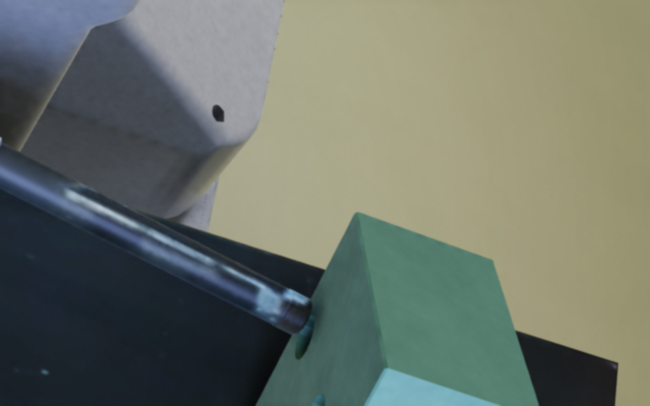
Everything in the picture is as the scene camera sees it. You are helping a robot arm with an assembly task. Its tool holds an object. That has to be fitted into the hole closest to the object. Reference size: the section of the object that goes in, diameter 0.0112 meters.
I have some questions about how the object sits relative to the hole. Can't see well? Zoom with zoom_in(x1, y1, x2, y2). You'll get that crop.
zoom_in(130, 190, 330, 390)
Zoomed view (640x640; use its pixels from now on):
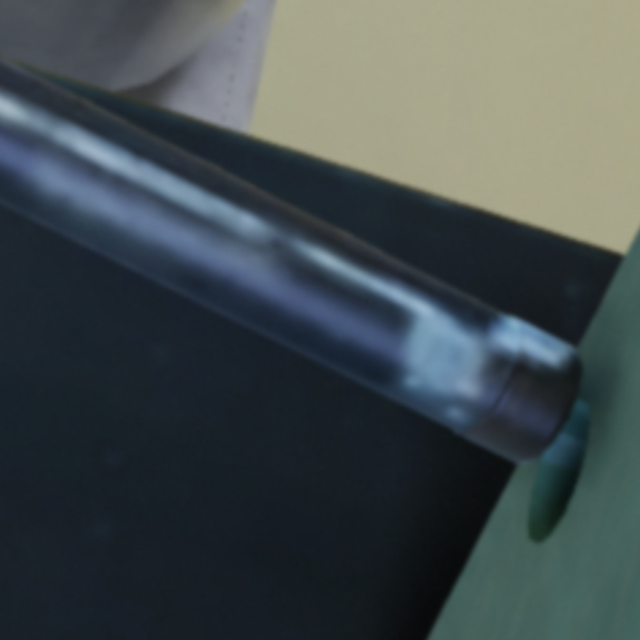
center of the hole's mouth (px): (558, 472)
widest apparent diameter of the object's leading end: 130 px
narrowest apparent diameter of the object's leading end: 50 px
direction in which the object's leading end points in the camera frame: [0.82, 0.44, 0.37]
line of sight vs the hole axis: 74 deg
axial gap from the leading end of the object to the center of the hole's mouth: 0.0034 m
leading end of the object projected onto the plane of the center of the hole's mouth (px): (585, 419)
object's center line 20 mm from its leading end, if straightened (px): (331, 333)
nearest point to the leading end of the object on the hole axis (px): (522, 460)
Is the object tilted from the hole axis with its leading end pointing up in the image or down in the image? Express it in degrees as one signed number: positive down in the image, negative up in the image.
7
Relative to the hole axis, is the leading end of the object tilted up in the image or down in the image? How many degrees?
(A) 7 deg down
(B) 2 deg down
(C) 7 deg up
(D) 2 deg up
A
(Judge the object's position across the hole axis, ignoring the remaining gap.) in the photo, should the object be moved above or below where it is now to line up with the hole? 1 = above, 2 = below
2
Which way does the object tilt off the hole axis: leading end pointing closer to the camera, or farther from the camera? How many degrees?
7 deg farther
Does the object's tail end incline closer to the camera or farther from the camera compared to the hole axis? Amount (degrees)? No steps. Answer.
7 deg closer
